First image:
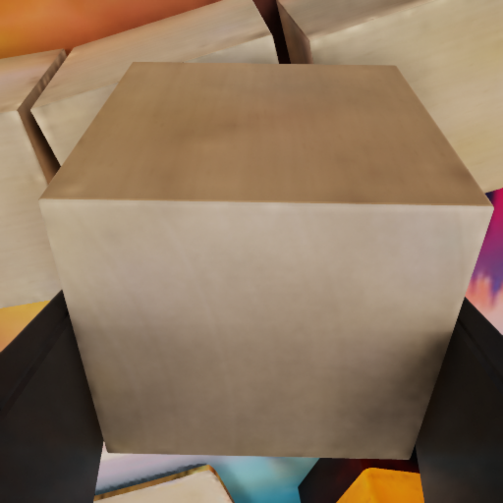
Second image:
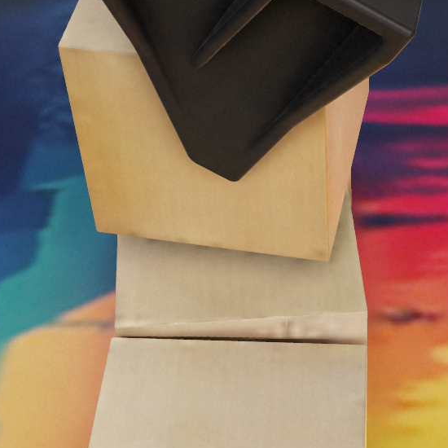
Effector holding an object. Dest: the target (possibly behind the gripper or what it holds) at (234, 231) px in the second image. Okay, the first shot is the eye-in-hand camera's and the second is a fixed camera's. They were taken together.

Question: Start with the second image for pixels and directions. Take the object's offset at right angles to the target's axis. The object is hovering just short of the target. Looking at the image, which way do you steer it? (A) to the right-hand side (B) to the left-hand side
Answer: B
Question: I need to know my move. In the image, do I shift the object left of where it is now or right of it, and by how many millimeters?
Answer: Left of it, 1.9 mm
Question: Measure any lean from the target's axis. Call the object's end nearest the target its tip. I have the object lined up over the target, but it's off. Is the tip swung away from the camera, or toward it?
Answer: Away from the camera.
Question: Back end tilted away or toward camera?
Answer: toward
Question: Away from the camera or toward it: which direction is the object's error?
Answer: Away from the camera.
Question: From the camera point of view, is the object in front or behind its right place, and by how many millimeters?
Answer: Behind, 18.5 mm
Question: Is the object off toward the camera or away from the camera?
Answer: away from the camera
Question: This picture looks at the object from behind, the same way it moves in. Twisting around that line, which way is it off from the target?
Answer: Clockwise.
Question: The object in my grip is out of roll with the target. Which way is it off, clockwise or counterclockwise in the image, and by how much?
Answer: Clockwise, by 15.5°.
